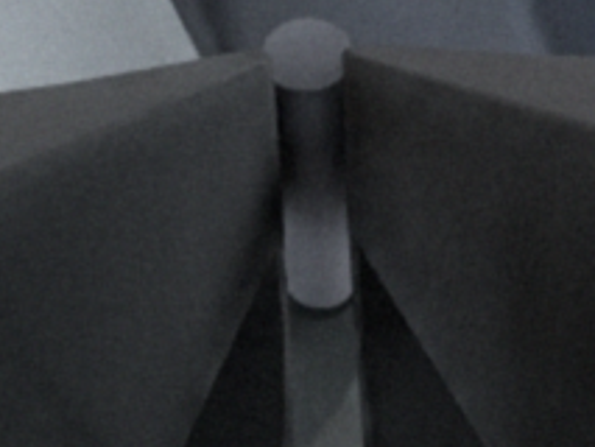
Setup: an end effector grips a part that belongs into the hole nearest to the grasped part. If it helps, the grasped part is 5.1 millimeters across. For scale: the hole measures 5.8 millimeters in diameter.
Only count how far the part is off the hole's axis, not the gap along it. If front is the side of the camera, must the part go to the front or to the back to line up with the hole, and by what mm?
To the back, 1.7 mm.
